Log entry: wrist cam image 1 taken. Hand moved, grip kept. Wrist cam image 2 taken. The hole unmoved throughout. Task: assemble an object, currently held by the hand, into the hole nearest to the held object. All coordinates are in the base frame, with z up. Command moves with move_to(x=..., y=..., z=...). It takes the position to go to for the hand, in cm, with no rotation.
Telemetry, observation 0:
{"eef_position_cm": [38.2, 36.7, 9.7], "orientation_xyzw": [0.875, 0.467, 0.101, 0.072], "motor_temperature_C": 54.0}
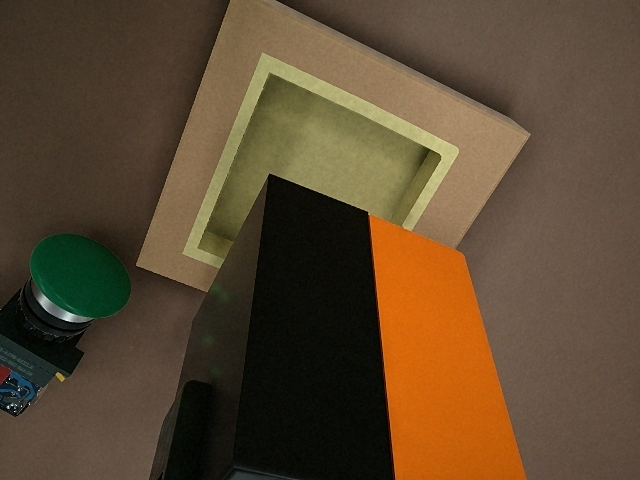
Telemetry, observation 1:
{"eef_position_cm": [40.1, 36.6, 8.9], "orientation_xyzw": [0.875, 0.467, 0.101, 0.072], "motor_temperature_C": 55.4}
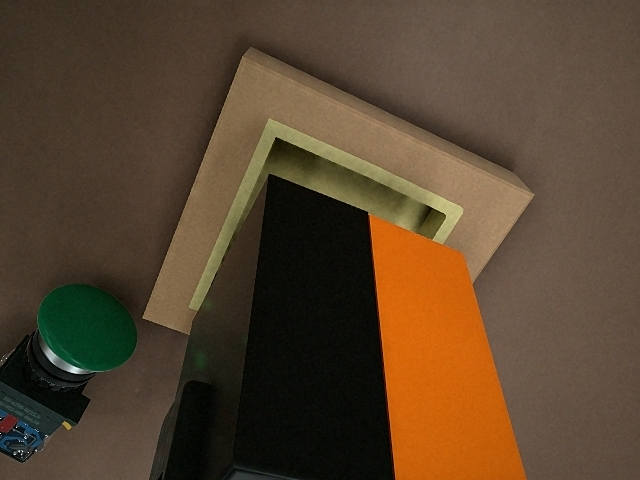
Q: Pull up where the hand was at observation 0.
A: [38.2, 36.7, 9.7]
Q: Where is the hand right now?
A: [40.1, 36.6, 8.9]
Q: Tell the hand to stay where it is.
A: move_to(x=40.1, y=36.6, z=8.9)
